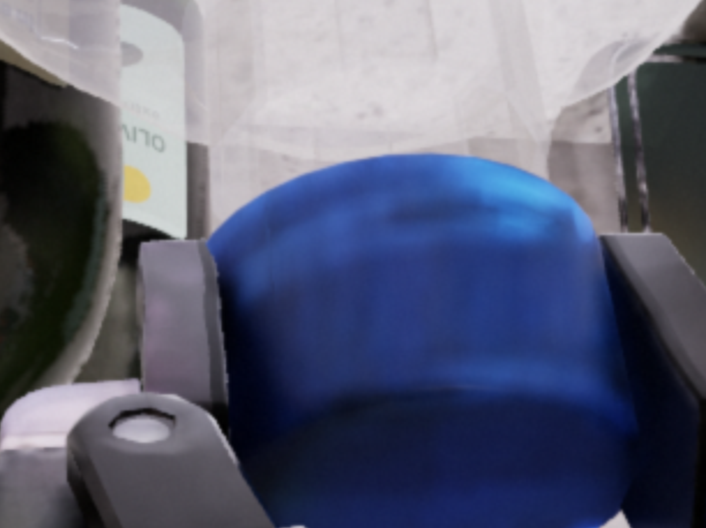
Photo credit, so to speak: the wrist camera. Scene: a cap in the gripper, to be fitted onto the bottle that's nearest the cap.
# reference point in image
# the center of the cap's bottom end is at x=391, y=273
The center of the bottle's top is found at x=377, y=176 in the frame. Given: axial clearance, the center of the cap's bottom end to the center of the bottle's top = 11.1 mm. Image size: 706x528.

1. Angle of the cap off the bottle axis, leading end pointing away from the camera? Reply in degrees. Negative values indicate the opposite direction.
-3
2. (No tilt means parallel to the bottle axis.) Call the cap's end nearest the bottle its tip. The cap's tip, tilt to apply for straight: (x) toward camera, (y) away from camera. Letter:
y
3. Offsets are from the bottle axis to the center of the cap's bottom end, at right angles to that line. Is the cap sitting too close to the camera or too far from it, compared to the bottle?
Too far
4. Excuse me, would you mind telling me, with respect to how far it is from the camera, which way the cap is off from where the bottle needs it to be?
Too far from the camera
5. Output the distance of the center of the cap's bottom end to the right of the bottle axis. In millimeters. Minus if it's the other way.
0.2
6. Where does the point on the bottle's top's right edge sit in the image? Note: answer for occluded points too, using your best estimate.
x=552, y=153
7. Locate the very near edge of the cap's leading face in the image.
x=376, y=148
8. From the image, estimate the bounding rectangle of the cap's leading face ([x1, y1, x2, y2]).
[189, 146, 597, 376]
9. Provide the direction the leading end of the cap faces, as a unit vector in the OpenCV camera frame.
[-0.03, -0.84, 0.54]
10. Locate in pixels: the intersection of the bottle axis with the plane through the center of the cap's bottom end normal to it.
x=387, y=259
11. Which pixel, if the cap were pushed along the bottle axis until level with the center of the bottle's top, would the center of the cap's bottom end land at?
x=381, y=190
